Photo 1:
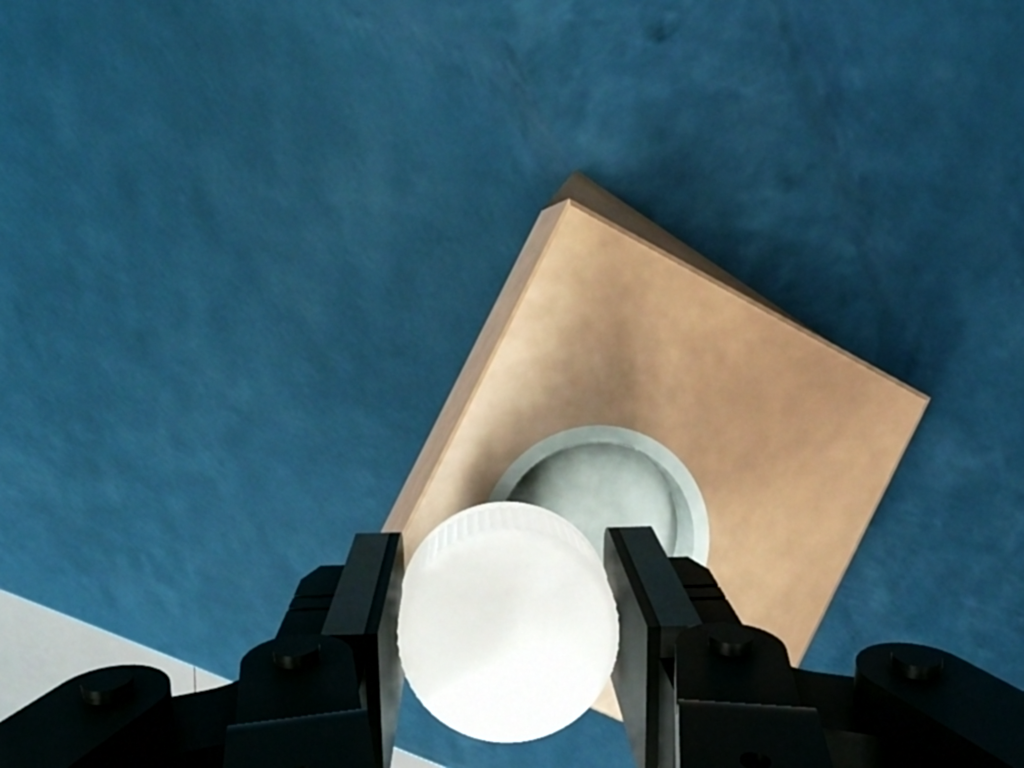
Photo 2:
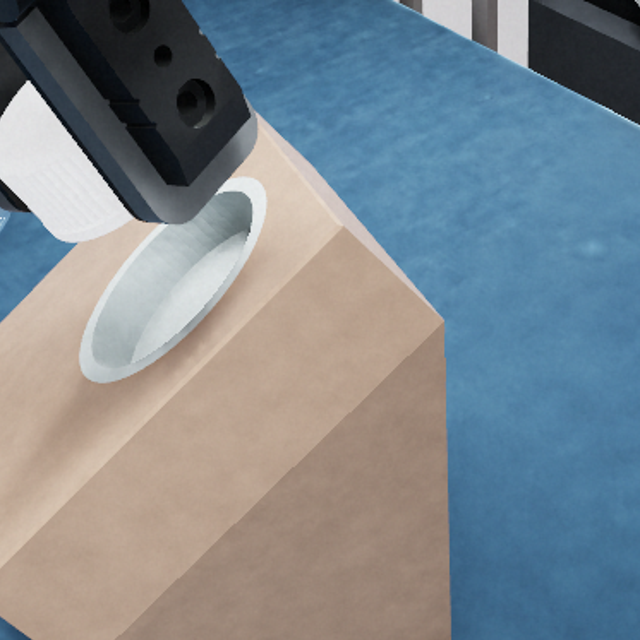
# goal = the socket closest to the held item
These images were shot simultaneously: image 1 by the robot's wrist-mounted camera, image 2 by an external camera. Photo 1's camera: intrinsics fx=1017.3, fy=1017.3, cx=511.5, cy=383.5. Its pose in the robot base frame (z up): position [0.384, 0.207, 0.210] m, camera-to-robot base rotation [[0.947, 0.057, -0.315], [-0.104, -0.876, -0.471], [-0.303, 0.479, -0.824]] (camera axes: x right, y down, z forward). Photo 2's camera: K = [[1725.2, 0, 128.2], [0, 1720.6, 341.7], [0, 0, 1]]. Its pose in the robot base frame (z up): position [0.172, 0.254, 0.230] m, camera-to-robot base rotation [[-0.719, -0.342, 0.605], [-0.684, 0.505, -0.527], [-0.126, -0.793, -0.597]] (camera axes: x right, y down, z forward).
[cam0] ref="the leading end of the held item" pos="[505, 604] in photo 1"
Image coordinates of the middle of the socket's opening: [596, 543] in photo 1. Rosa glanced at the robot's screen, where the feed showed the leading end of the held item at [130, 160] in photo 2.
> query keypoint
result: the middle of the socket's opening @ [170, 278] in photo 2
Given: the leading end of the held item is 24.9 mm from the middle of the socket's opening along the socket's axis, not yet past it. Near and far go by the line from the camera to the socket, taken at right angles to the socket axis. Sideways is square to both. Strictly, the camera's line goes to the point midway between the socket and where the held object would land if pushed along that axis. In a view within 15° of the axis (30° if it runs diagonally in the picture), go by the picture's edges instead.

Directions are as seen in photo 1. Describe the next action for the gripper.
Swing the held item's rear end 8° right, pivoting on its leading end. Move the held item 21.1 mm right and 2.7 mm up in the image. Then push it straight in.
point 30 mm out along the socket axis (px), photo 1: [648, 589]
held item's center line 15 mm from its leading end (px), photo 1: [509, 638]
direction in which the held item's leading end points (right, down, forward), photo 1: [-0.05, -0.10, 0.99]
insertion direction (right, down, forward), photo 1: [-0.18, -0.07, 0.98]
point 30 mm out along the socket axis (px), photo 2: [37, 162]
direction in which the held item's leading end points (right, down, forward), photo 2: [0.62, 0.61, 0.49]
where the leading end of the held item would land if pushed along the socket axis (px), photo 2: [244, 263]
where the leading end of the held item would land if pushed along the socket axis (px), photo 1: [480, 564]
